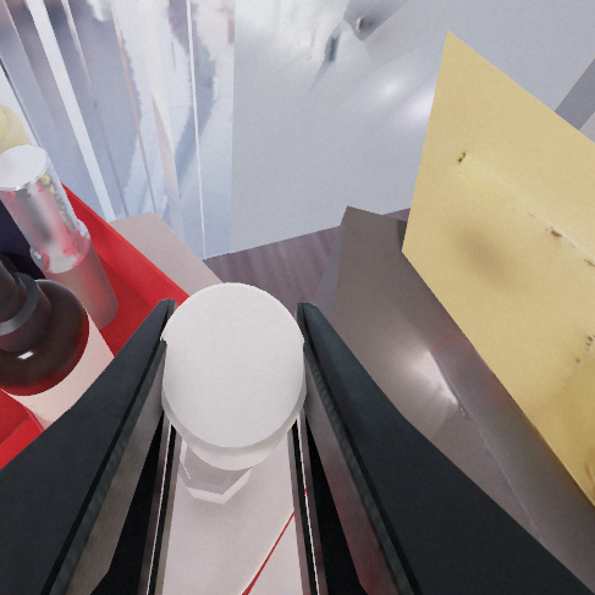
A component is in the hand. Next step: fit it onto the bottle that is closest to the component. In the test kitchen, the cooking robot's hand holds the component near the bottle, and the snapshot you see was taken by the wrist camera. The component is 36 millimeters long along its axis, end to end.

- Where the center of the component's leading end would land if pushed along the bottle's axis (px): (232, 404)
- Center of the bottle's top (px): (212, 435)
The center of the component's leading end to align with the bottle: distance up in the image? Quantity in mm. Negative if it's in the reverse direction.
-5.9
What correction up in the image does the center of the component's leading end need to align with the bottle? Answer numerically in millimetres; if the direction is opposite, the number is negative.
-5.9
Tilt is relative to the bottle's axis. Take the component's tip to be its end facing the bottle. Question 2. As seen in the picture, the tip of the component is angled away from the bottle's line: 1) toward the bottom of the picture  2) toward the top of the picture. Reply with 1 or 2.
2
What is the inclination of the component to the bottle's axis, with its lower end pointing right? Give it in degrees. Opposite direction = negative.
1
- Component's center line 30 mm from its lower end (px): (231, 366)
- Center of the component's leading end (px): (232, 395)
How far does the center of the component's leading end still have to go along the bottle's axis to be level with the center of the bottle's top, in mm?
Hard to tell from nearly end-on: roughly 5 to 18 mm. A look from the side would help.
